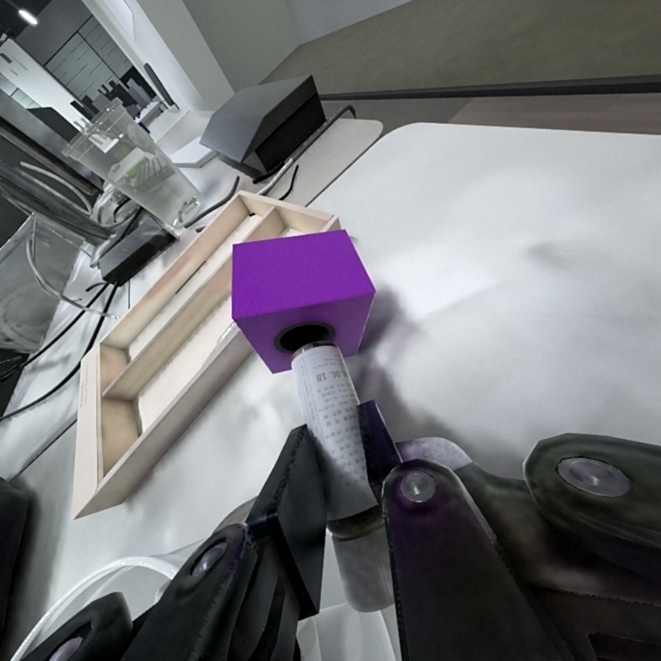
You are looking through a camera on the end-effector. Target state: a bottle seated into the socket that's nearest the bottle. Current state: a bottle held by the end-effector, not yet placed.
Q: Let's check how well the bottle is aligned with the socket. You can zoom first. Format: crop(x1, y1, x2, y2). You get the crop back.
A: crop(170, 210, 580, 620)
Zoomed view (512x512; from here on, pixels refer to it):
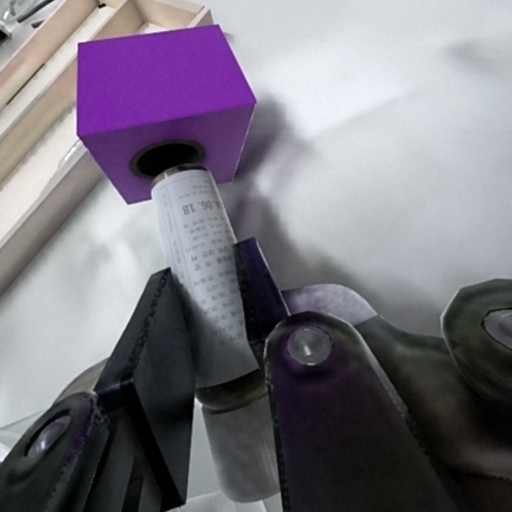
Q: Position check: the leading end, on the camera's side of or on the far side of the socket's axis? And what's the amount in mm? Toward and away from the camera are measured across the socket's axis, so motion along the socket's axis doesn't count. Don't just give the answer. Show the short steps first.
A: Leading end at (180,178), socket at (168,161)
Gap along the axis ≈ 7.6 mm
Pushed straight in, it lands at (176,161)
Its miss has a component of 1.8 px away from the camera
Scale that way ≈ 1.21 px/mm
Offset = 1.8 / 1.21 = 1.5 mm
Final answer: 1.5 mm to the far side
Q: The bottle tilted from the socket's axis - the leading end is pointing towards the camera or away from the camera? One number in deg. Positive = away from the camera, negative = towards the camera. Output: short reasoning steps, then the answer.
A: Leading end at (180,178)
50 mm back along its center line: (224,331)
If it were straight, that would be at (216,333)
The difference has a component of 0.9 px towards the camera
At about 0.5 px/mm, that's 0.9 / 0.5 = 1.8 mm
Its back end leans asin(1.8 / 50) = 2° that way, so its leading end points away from the camera
Final answer: 2
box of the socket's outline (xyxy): [136, 143, 199, 176]
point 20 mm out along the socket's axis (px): (178,209)
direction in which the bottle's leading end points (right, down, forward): [-0.29, -0.80, 0.53]
